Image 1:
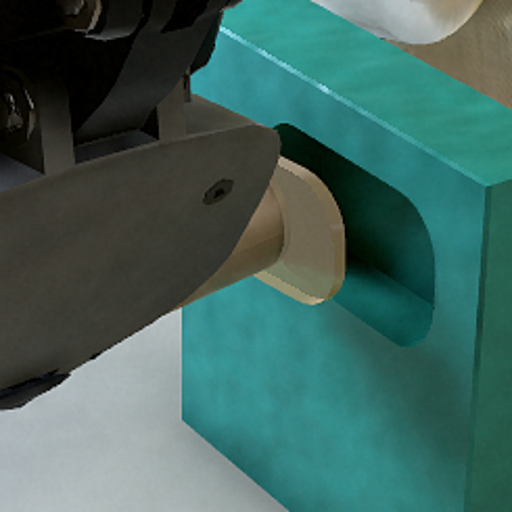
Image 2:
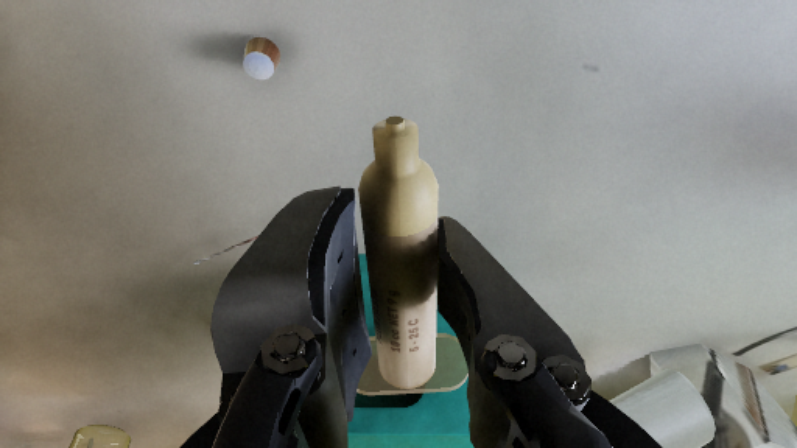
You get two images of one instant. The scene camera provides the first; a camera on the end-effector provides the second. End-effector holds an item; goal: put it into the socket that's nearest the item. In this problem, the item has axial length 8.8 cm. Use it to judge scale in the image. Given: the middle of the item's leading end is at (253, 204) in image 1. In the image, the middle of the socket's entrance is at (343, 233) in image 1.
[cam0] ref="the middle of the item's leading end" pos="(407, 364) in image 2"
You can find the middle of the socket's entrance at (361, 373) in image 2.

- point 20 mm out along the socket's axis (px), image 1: (224, 268)
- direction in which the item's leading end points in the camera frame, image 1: [0.73, -0.34, 0.59]
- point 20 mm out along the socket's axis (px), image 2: (363, 339)
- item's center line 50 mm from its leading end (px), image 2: (401, 253)
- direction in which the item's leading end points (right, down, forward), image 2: [0.04, 0.76, 0.65]
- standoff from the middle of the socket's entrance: 6 mm
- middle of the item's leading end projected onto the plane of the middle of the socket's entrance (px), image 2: (405, 373)
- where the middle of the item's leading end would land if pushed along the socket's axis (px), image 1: (285, 196)
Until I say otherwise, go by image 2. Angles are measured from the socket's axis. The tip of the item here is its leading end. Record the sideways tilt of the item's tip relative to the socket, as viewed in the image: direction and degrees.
Right, 7°
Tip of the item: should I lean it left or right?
Left.
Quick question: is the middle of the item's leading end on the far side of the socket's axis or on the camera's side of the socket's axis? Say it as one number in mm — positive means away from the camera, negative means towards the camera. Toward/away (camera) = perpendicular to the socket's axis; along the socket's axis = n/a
2
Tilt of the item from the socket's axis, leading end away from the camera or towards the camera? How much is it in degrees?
towards, 2°
